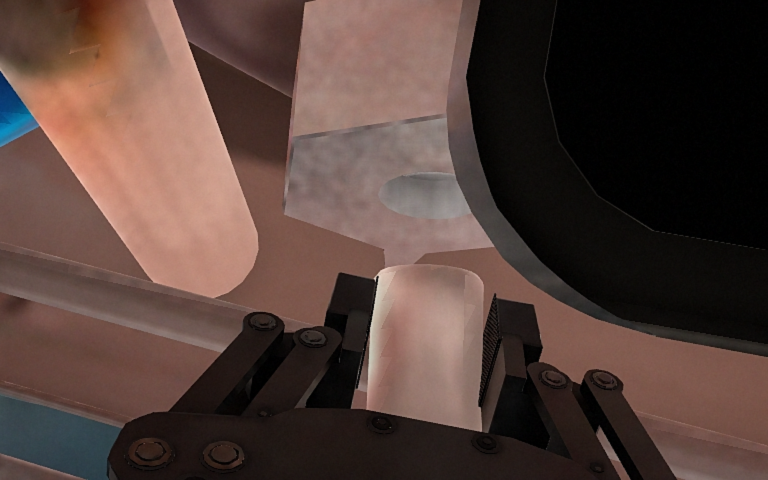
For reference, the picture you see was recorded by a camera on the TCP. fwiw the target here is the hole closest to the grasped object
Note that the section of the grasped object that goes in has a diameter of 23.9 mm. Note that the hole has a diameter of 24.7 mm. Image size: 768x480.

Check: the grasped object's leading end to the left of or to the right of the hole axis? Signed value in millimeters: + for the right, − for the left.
-0.7

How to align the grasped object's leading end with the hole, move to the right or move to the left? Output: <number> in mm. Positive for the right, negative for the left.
0.7

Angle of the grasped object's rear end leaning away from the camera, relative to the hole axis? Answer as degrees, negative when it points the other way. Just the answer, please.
7

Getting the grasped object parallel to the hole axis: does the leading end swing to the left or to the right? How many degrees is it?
1° left

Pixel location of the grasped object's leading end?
(428, 276)

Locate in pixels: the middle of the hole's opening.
(433, 196)

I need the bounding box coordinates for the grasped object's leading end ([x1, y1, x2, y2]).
[373, 262, 483, 287]

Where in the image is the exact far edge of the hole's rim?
(432, 219)

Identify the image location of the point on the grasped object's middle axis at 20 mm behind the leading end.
(424, 368)

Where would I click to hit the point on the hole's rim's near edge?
(433, 171)

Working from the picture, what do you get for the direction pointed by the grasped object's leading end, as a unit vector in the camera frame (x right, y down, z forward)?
[0.05, -0.96, 0.26]

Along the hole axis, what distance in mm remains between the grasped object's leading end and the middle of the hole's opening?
19.1 mm

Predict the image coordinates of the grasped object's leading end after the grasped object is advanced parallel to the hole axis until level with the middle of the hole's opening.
(430, 196)

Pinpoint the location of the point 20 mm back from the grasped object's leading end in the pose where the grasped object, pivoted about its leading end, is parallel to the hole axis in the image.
(426, 365)

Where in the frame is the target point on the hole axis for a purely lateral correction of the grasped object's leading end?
(431, 276)

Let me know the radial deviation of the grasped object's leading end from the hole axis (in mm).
0.7
